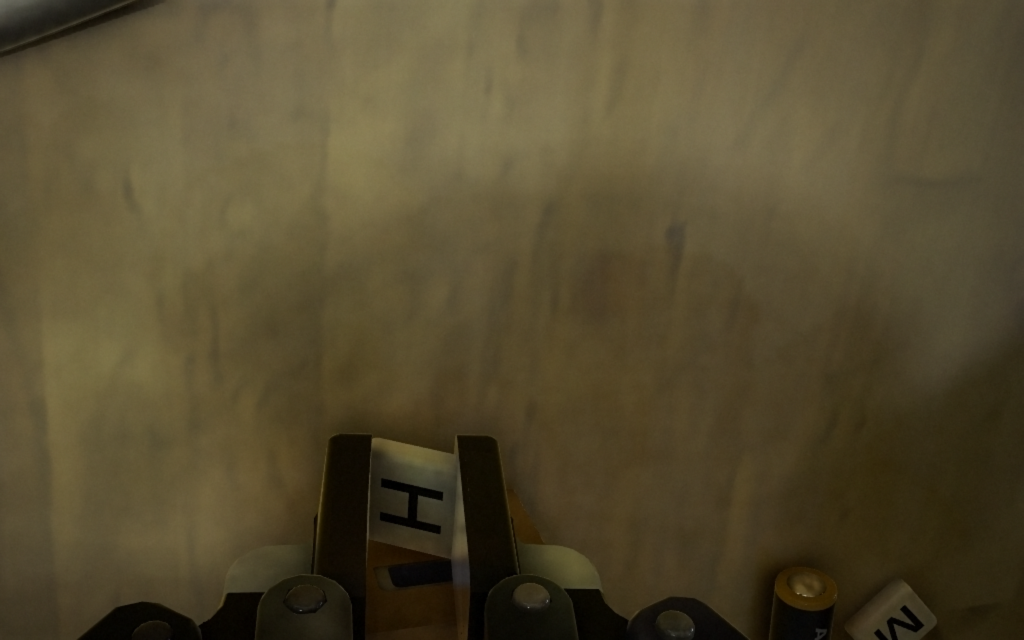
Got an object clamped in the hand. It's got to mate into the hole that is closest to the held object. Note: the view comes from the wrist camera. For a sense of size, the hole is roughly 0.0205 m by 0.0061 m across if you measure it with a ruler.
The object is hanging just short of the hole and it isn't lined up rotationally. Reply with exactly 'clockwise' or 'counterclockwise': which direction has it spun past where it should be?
clockwise
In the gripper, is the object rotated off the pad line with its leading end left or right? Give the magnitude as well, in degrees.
0°
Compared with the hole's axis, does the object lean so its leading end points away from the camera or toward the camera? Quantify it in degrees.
away, 4°
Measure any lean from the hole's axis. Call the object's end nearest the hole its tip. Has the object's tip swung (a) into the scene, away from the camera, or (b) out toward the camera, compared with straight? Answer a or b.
a
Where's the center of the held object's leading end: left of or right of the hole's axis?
left
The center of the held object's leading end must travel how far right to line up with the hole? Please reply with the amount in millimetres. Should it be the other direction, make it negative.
6
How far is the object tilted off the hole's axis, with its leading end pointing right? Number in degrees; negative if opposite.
0
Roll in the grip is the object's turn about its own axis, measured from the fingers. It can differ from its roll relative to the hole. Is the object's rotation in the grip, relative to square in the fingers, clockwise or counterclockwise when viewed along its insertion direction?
Clockwise
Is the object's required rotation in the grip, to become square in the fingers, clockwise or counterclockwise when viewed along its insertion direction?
Counterclockwise
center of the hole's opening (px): (446, 571)
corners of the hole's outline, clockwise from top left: (387, 567), (496, 555), (505, 574), (393, 588)
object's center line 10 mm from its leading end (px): (414, 497)
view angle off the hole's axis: 54°
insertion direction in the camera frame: [-0.08, 0.93, 0.37]
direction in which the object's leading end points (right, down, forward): [-0.09, 0.90, 0.43]
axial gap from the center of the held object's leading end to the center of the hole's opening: 6 mm
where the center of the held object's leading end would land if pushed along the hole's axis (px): (411, 569)
